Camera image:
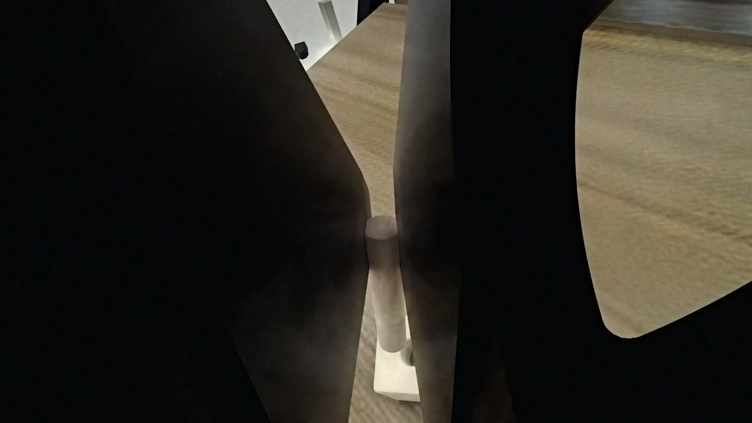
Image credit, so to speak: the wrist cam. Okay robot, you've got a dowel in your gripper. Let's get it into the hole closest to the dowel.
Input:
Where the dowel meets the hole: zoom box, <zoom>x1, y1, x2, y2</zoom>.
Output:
<zoom>300, 270, 450, 420</zoom>
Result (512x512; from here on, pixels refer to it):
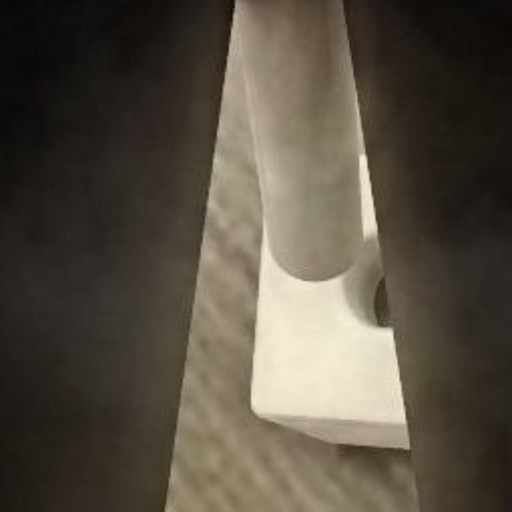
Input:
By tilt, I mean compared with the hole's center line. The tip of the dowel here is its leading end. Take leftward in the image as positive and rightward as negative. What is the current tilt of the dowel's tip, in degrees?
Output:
14°
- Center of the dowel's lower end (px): (315, 239)
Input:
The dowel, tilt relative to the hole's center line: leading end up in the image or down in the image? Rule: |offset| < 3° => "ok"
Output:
Down
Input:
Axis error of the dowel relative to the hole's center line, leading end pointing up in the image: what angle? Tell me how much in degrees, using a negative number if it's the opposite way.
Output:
-18
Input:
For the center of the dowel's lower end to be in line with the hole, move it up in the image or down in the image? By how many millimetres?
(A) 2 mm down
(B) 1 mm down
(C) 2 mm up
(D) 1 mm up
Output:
C
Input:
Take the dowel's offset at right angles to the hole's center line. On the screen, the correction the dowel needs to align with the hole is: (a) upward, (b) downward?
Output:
(a) upward
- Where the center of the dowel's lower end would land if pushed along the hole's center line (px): (387, 297)
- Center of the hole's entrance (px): (383, 279)
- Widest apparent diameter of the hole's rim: 97 px
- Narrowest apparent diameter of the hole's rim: 88 px
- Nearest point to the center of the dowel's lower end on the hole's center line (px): (311, 218)
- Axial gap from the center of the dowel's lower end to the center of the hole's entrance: 27 mm
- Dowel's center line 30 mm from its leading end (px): (294, 24)
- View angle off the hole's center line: 18°
